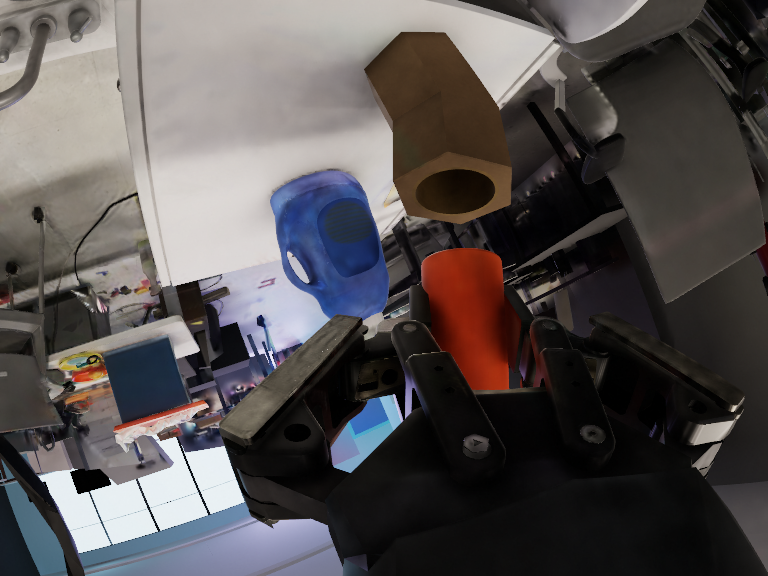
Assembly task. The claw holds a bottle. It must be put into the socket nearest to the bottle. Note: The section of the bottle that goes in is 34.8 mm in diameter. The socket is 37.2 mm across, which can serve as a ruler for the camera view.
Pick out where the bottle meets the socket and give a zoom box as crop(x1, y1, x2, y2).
crop(230, 160, 590, 520)
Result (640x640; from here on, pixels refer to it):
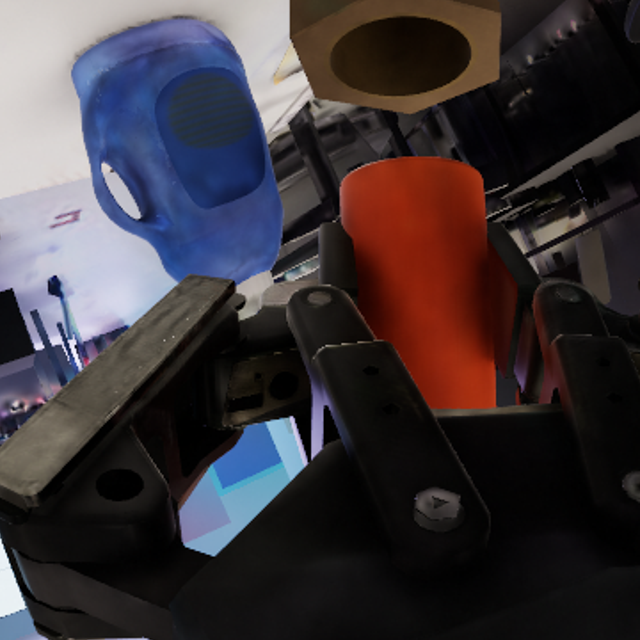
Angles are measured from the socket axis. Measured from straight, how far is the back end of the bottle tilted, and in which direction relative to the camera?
4°, away from the camera
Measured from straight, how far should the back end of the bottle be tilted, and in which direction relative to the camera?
4°, toward the camera
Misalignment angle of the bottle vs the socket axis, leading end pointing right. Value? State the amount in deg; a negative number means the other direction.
1
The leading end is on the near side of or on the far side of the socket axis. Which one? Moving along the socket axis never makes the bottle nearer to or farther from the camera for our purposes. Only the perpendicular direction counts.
far side
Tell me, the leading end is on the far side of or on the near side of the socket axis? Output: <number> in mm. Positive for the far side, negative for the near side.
2.3
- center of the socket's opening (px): [400, 59]
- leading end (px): [411, 180]
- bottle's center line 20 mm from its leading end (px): [415, 261]
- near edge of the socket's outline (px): [396, 16]
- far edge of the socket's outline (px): [404, 95]
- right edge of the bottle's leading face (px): [482, 176]
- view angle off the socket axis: 56°
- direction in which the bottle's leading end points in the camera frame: [0.01, -0.96, 0.28]
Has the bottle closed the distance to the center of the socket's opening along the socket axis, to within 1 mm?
no
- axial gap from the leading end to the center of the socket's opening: 33.6 mm
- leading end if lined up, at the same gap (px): [410, 176]
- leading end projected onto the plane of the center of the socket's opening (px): [401, 64]
